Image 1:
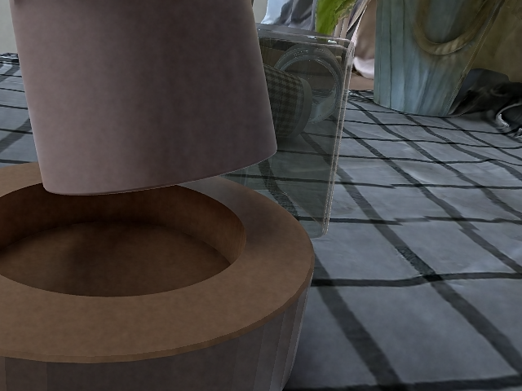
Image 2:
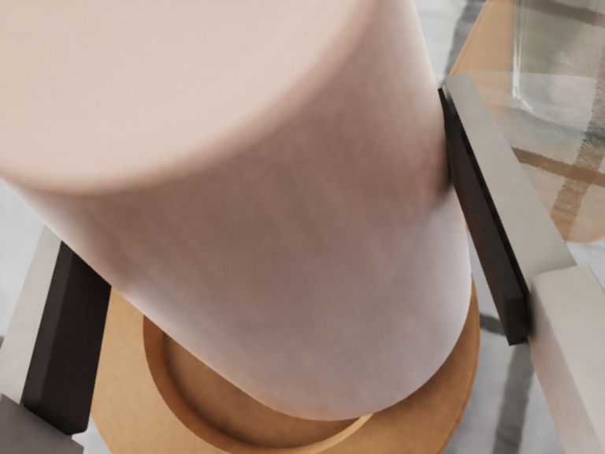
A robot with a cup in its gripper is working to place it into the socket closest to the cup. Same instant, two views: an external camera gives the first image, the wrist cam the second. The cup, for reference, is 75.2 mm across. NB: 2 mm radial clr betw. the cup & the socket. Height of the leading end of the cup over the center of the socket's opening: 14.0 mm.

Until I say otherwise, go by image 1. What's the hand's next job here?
Swing the cup's back end 14° right and 11° closer to the camera, pivoting on its leading end. Shift the cup 14 mm left and 16 mm closer to the camera. Then guide it straight in.
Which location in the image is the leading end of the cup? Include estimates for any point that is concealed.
[165, 165]
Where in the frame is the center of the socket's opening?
[117, 222]
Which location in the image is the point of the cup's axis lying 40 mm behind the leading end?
[142, 40]
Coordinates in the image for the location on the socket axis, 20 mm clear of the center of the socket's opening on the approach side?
[120, 160]
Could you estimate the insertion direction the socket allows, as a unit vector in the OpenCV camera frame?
[-0.14, 0.92, 0.37]
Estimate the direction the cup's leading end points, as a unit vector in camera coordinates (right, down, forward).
[0.13, 0.96, 0.24]
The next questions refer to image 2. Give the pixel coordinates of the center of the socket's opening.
[271, 320]
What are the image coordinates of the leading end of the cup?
[330, 279]
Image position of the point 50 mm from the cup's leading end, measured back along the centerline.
[279, 195]
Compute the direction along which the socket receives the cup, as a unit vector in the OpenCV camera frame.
[0.08, 0.18, 0.98]
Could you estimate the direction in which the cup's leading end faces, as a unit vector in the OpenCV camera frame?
[0.25, 0.42, 0.87]
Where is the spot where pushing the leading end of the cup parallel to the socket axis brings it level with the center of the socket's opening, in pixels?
[332, 284]
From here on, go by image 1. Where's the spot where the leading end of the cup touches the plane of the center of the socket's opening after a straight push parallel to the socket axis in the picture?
[162, 203]
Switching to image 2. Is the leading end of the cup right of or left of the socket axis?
right
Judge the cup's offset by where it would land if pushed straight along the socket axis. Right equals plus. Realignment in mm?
-18 mm
